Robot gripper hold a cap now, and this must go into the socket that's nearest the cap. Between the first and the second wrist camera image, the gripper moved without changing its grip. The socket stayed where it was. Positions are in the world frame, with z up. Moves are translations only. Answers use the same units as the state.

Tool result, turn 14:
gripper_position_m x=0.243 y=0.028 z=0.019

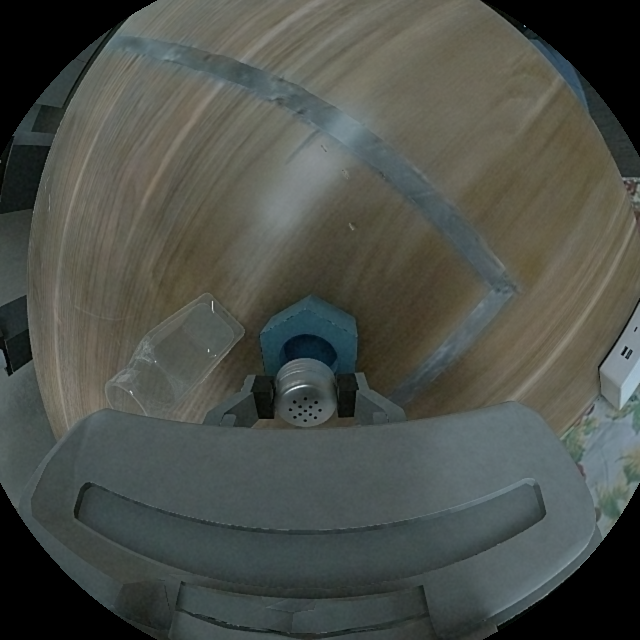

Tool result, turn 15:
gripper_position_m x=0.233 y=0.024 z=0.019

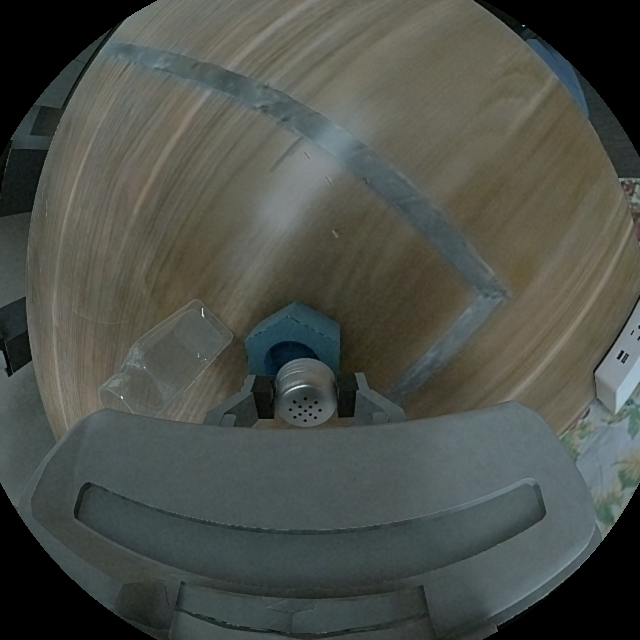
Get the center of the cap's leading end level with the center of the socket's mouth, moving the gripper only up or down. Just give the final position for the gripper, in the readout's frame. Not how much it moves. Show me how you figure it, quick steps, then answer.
Now at x=0.233 y=0.024 z=0.019
Move by x=0.000 y=0.000 z=-0.010
x: 0.233 + 0.000 = 0.233
y: 0.024 + 0.000 = 0.024
z: 0.019 - 0.010 = 0.009
Answer: x=0.233 y=0.024 z=0.009
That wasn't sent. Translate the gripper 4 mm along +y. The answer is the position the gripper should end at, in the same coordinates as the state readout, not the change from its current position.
x=0.233 y=0.028 z=0.019
